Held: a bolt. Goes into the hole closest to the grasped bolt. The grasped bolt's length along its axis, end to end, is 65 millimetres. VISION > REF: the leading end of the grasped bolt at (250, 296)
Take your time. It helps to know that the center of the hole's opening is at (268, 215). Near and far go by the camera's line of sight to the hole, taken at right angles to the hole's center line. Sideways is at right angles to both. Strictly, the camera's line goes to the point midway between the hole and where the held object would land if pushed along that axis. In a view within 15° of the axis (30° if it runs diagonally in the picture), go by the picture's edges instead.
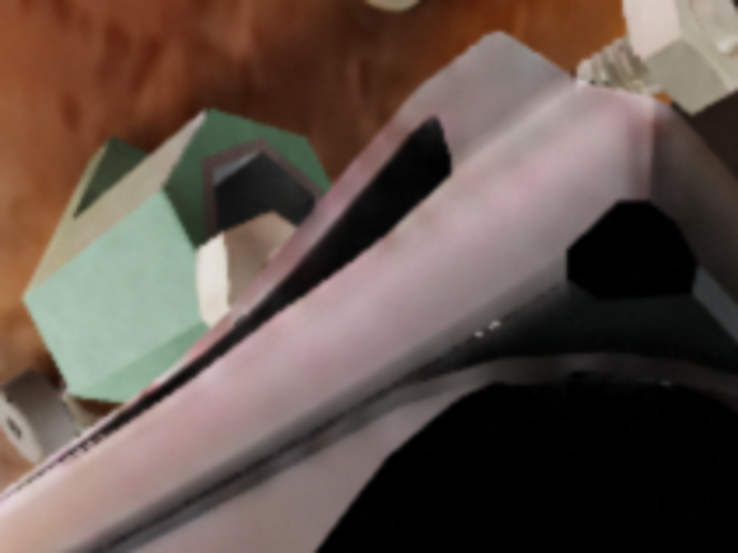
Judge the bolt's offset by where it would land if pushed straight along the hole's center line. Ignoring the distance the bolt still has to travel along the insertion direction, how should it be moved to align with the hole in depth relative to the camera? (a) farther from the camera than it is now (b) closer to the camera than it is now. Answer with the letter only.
a
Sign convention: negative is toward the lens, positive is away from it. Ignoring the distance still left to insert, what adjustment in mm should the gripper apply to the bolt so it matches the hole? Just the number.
11.6
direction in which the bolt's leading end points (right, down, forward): [-0.64, 0.42, 0.64]
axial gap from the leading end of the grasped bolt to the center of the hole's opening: 2.0 mm
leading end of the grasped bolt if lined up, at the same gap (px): (277, 209)
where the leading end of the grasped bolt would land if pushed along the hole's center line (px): (240, 302)
